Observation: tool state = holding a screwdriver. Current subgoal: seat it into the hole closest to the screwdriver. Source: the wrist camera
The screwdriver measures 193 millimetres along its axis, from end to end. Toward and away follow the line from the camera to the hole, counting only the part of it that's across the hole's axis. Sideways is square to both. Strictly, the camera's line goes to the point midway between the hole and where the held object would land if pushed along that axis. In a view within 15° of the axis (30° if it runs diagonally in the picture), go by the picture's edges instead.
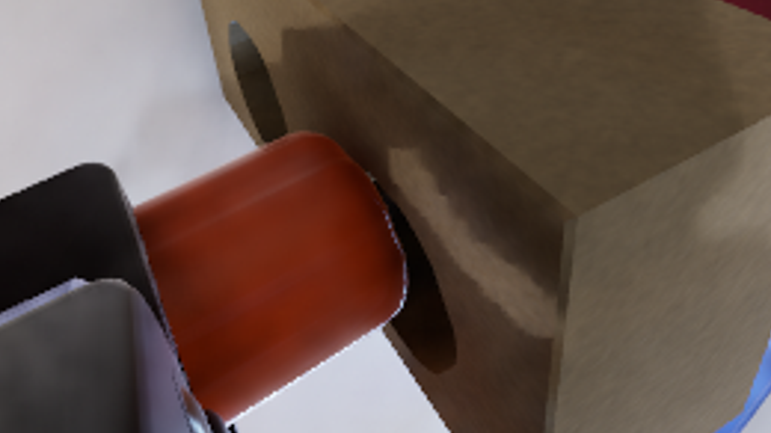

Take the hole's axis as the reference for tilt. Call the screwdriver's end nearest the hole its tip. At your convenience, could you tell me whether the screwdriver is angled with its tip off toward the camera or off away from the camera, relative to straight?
Away

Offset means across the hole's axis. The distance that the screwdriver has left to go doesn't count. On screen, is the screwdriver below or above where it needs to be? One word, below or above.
above

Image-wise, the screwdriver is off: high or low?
High

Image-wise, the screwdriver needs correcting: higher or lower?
Lower

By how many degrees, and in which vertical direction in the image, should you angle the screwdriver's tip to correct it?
4° down

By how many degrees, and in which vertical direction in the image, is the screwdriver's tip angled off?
4° up
